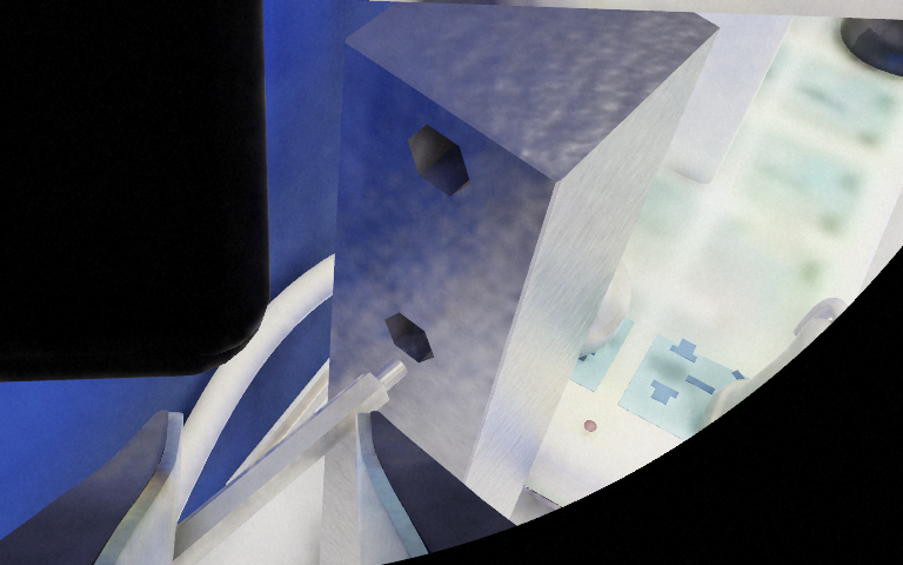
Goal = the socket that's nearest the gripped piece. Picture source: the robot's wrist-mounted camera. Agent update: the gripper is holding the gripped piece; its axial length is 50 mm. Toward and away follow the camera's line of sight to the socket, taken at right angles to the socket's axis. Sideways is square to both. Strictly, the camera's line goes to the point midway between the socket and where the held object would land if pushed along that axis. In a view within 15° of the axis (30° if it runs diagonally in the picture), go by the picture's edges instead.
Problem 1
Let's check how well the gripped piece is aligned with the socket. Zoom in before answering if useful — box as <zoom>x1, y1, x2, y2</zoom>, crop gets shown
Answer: <zoom>160, 215, 510, 565</zoom>
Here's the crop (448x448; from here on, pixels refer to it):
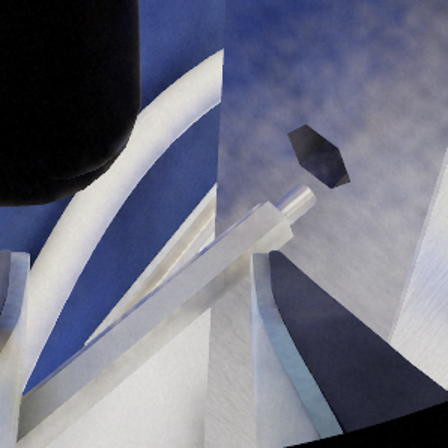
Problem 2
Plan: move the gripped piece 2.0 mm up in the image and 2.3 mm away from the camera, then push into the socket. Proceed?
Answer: No. Swing the gripped piece's rear end 4° down in the image, pivoting on its leading end. Then make that move, and push it straight in.
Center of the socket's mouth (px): x=318, y=157
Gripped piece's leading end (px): x=308, y=192
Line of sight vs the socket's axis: 63°
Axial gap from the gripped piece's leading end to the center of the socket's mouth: 5.2 mm
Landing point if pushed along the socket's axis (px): x=337, y=163
